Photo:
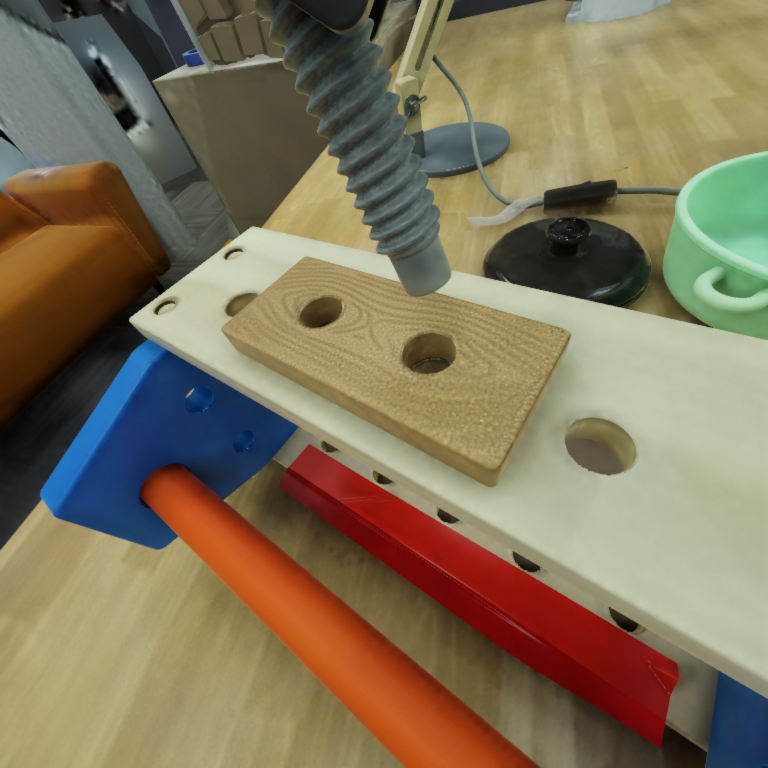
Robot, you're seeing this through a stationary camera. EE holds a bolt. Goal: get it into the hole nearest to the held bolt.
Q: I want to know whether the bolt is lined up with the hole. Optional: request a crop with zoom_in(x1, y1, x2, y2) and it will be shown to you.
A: zoom_in(180, 50, 640, 510)
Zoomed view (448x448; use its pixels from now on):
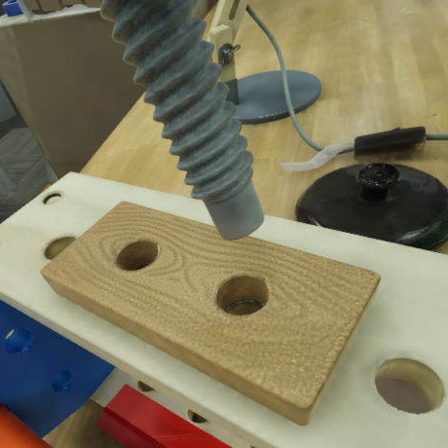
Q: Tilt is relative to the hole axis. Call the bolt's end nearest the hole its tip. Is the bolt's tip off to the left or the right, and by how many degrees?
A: The right, 15.3°
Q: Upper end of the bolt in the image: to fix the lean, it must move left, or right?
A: right
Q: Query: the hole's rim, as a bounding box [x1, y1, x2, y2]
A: [216, 274, 269, 314]
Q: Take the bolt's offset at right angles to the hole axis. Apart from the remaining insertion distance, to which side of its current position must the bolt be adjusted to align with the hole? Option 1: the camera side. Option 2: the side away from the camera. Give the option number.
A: 2
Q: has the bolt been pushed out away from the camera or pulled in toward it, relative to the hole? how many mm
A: pulled in toward the camera, 7.3 mm
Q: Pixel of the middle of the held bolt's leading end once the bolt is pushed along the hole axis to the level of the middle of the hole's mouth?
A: x=251, y=315
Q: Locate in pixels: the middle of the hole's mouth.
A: x=242, y=293
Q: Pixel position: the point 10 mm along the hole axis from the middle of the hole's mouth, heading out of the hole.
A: x=238, y=263
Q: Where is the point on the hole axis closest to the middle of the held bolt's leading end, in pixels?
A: x=231, y=204
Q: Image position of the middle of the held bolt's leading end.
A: x=242, y=227
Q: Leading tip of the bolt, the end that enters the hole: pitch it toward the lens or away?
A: Away
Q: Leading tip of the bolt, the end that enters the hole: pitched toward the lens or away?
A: Toward the lens
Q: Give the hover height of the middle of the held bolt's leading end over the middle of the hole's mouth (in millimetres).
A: 25.2
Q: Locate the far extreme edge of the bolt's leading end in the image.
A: x=242, y=216
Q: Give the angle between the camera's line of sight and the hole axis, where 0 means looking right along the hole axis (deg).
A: 42.3
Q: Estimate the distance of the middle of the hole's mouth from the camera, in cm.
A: 8.5 cm
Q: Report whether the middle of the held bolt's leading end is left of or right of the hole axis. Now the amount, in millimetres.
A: 1.6 mm right
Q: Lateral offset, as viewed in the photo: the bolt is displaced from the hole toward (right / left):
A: Right
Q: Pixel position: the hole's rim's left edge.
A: x=216, y=296
